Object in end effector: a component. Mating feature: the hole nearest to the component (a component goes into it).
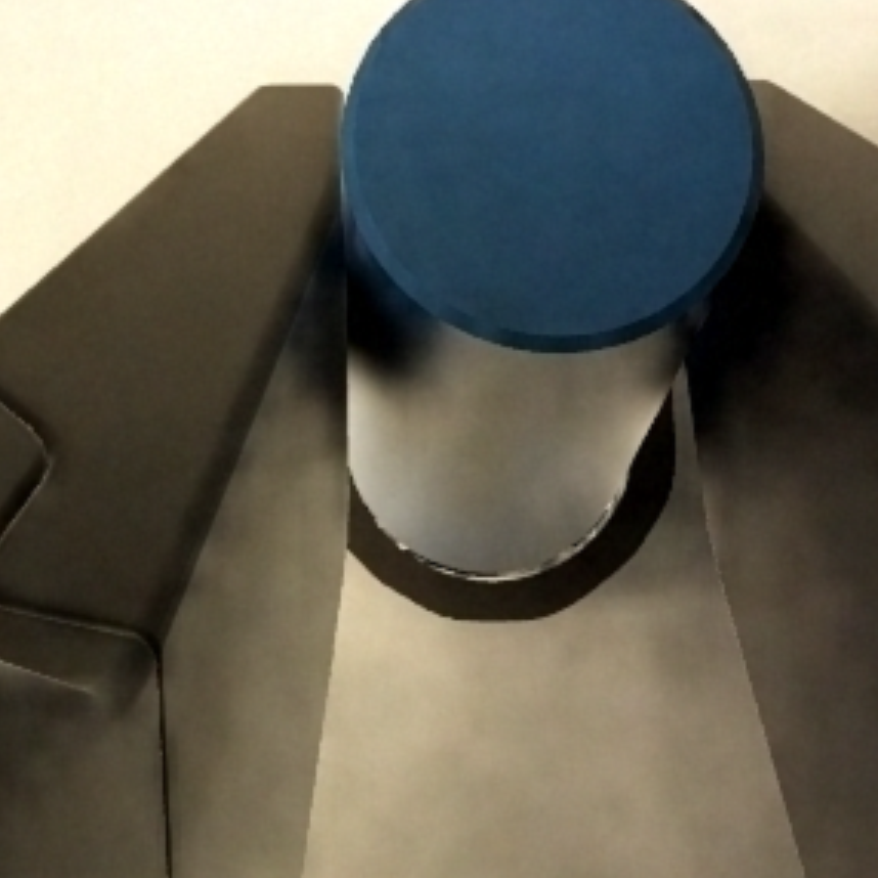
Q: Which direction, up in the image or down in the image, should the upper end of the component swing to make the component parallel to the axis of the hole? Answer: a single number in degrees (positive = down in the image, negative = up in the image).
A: 11

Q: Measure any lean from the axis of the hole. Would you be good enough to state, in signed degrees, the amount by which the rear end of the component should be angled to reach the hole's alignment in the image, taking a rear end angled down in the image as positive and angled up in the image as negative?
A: +11°

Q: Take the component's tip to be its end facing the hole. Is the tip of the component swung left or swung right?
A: It's swung left.

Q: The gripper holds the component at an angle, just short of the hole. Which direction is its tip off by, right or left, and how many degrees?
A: Left, 3 degrees

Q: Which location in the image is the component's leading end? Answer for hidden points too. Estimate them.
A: (485, 429)

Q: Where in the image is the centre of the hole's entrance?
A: (490, 431)

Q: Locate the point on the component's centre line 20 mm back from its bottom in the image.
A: (507, 338)

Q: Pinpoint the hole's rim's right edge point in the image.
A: (636, 431)

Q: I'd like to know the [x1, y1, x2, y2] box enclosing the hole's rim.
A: [346, 286, 634, 581]

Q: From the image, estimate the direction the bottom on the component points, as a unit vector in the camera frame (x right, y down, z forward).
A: [-0.01, 0.42, 0.91]

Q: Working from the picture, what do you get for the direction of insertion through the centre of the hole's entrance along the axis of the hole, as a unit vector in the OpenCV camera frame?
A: [0.04, 0.24, 0.97]

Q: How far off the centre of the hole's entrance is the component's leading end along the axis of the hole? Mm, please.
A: Can't tell exactly from nearly end-on: roughly 0 to 9 mm. A look from the side would settle it.

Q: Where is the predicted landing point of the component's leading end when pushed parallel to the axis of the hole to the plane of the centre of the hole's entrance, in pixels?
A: (485, 432)
